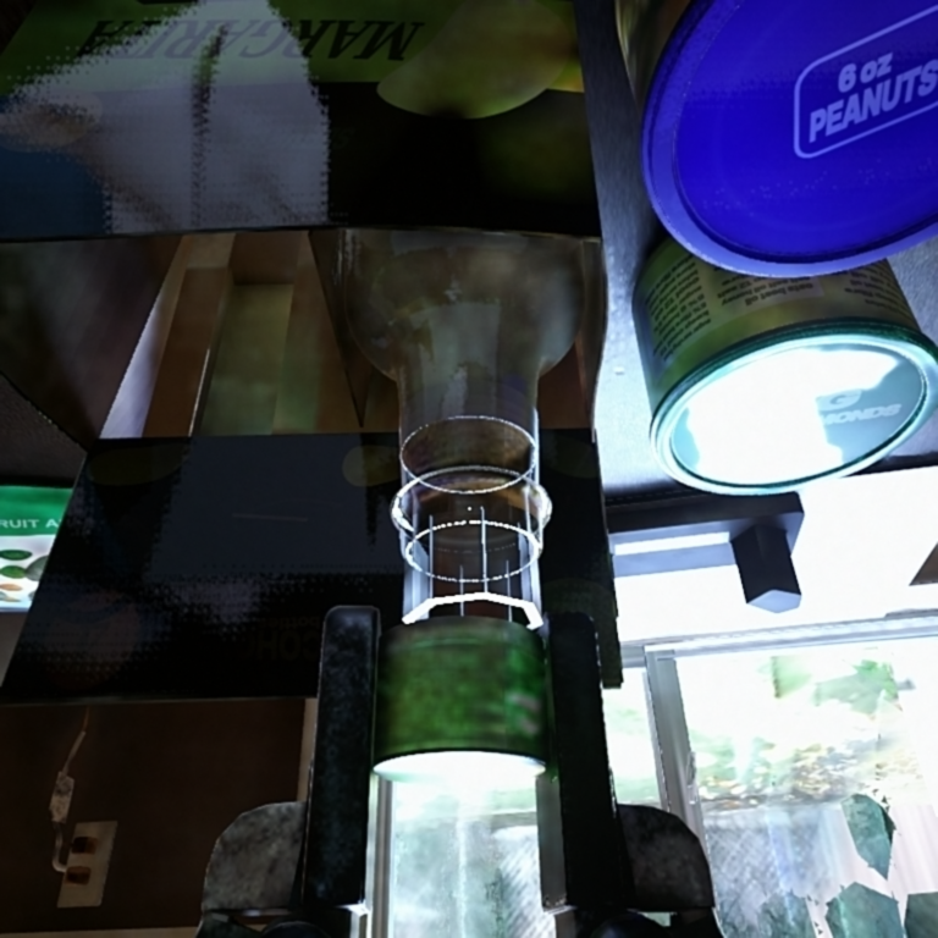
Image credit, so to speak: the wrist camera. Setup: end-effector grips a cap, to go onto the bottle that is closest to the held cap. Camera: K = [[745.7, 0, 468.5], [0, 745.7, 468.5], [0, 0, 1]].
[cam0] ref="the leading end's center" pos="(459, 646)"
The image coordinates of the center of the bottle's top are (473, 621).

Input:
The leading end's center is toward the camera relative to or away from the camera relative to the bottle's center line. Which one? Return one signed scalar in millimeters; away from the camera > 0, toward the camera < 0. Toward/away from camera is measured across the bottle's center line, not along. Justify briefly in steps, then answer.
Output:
Leading end at (459, 646), bottle at (473, 621)
Gap along the axis ≈ 2.1 mm
Pushed straight on, it lands at (459, 633)
Its miss has a component of 11.4 px away from the camera
Scale that way ≈ 2.44 px/mm
Offset = 11.4 / 2.44 = 4.7 mm
=> 4.7
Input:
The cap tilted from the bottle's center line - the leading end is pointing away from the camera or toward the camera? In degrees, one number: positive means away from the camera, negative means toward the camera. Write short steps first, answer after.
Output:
If it were straight, the cap would be seen about 70° from end-on
It's seen about 71° from end-on
Its tail end leans 71 - 70 = 1° away from the camera, so its leading end points toward the camera
=> -1
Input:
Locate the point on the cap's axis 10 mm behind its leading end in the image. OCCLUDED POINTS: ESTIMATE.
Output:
(459, 714)
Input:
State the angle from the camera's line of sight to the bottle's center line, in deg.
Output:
69
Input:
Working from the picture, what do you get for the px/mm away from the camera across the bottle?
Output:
2.5
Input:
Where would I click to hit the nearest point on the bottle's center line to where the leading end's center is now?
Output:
(474, 635)
